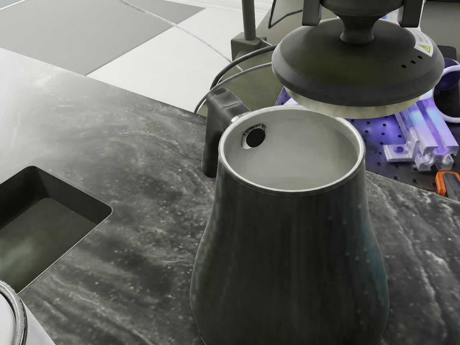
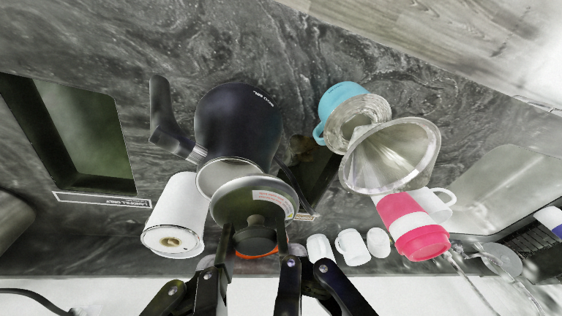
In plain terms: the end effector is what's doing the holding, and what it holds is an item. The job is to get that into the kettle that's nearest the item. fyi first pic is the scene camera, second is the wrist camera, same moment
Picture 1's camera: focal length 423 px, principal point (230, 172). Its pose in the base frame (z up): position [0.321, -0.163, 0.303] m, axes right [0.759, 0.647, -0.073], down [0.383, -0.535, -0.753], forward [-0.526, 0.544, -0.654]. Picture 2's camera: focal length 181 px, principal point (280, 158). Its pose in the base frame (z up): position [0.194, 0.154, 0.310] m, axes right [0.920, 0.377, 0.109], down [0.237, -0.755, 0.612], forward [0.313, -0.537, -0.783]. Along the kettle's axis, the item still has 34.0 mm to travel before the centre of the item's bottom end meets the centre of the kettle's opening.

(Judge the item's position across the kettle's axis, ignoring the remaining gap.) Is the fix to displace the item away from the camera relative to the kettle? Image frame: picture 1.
No

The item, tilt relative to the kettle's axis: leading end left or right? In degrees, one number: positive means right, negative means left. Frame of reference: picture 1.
0
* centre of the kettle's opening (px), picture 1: (290, 143)
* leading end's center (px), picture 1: (351, 81)
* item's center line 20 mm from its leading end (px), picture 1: (356, 44)
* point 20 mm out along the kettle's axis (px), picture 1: (291, 112)
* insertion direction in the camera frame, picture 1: [0.07, 0.75, 0.65]
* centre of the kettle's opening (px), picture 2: (232, 185)
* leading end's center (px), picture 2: (256, 198)
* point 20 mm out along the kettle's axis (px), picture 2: (230, 198)
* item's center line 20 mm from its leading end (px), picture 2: (255, 216)
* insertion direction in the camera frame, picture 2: [-0.11, -0.61, 0.78]
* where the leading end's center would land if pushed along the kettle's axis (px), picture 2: (256, 174)
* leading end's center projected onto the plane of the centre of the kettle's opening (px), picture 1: (344, 135)
